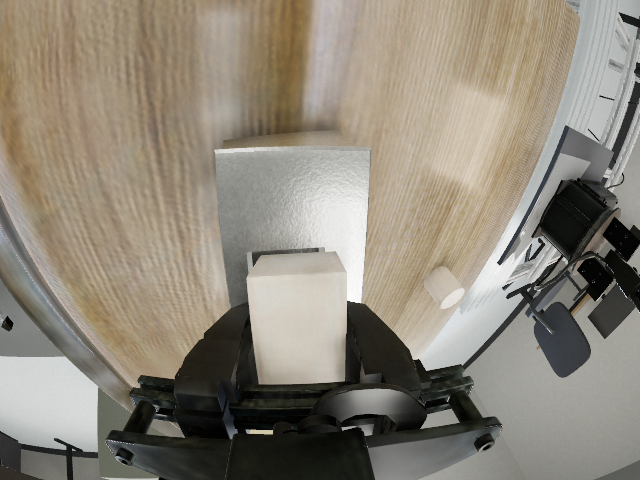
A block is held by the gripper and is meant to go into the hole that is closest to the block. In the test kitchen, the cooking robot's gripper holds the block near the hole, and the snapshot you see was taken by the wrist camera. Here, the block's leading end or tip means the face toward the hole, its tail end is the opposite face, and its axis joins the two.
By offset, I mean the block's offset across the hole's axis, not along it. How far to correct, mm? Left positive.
4.8 mm
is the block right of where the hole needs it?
yes
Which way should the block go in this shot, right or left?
It should go left.
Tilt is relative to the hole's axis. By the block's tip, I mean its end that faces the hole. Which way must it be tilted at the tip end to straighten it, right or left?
left
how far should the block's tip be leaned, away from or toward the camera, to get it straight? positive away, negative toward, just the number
-12°
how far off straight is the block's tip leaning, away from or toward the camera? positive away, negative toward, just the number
+12°
